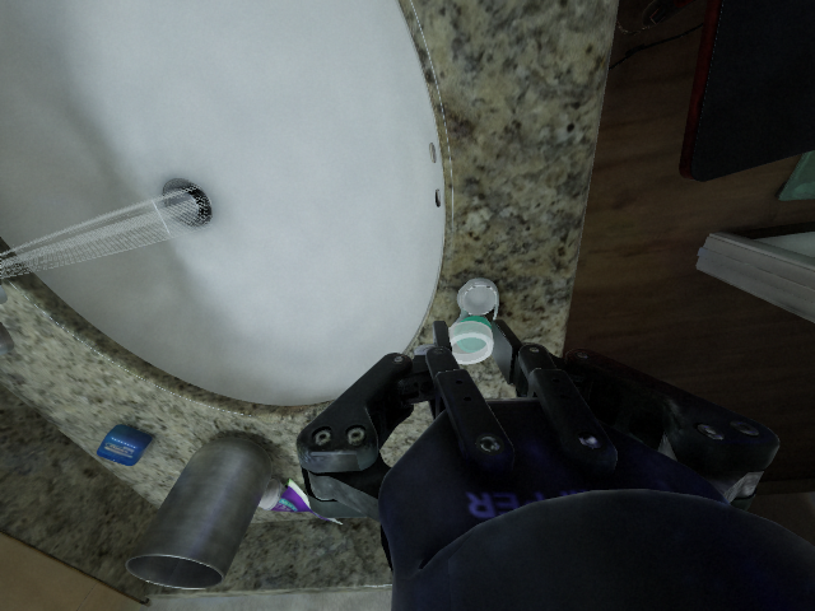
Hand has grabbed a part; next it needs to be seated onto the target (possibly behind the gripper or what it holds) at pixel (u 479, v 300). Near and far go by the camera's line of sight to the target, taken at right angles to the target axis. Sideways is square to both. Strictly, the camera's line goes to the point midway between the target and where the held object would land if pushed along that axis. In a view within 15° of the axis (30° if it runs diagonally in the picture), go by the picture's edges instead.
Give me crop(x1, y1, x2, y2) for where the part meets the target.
crop(390, 240, 520, 370)
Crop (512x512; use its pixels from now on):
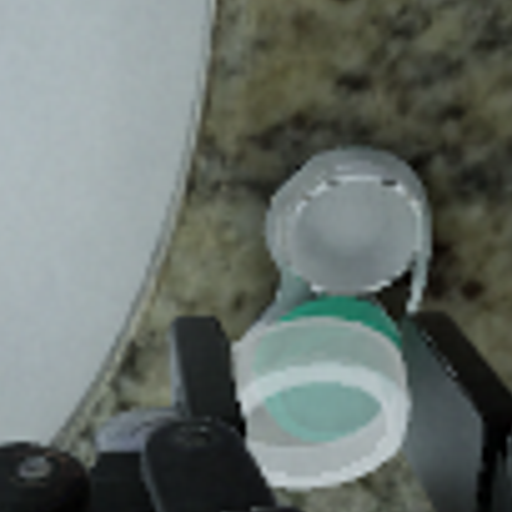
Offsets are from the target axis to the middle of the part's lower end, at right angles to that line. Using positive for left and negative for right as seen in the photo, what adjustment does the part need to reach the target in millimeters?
-16.4 mm
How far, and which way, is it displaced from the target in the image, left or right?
16.4 mm left
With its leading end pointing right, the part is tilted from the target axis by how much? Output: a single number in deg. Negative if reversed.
+4
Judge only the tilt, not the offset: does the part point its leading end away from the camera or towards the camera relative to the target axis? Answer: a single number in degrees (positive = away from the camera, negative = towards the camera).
-10
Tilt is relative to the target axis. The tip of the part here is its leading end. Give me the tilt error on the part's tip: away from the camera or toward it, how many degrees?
Toward the camera, 10°
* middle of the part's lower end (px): [304, 387]
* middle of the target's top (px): [352, 237]
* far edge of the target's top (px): [371, 293]
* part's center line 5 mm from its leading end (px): [309, 411]
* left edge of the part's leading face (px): [208, 412]
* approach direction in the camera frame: [0.00, -0.51, 0.86]
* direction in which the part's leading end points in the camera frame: [0.00, -0.66, 0.75]
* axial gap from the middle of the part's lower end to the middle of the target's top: 43.9 mm
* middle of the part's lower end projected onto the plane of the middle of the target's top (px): [263, 248]
